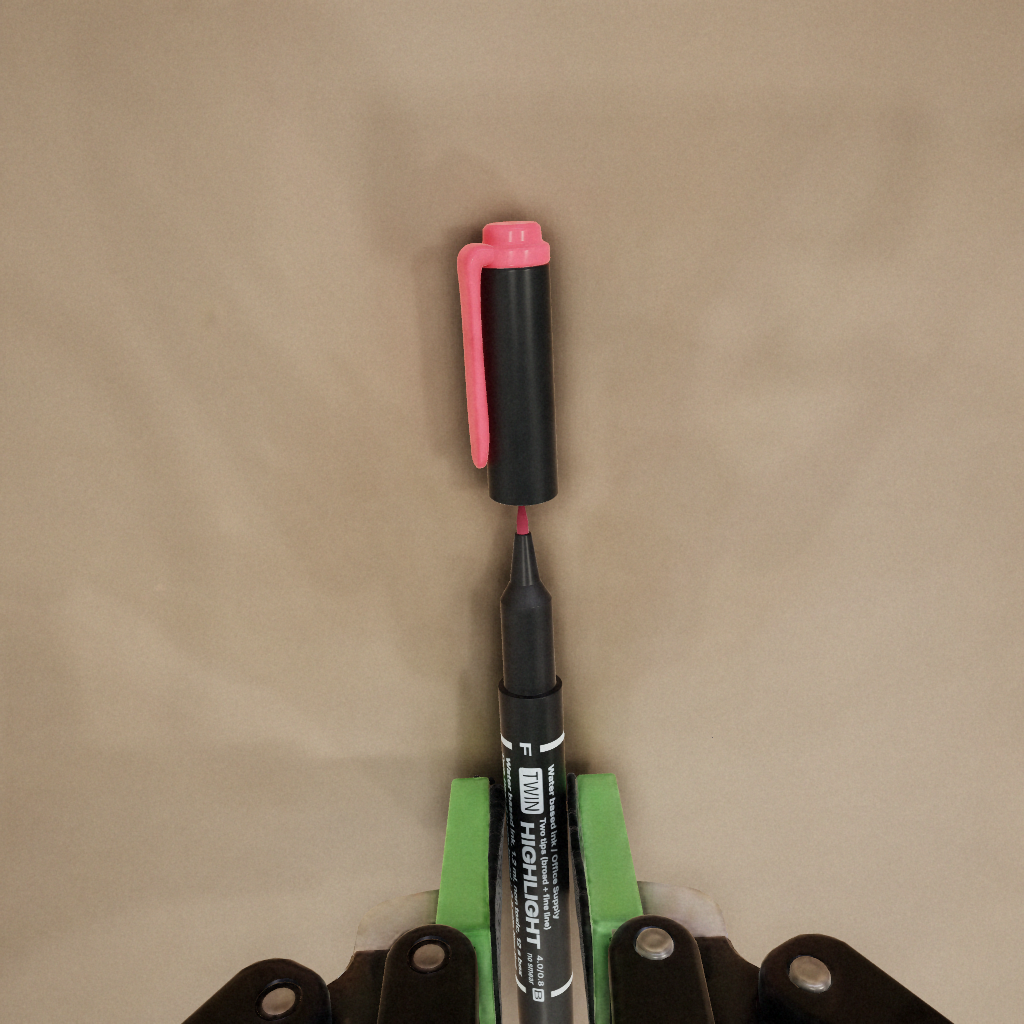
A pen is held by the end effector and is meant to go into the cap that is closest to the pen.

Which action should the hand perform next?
Tilt the pen's tail end 6° to the far side, pivoting on its leading end. Shift the pen 2.6 mm to the near side. Then slide it straight in.
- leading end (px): (521, 501)
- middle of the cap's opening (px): (523, 493)
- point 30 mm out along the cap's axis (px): (531, 661)
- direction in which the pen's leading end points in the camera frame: [-0.05, -0.96, -0.28]
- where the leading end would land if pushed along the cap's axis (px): (520, 487)
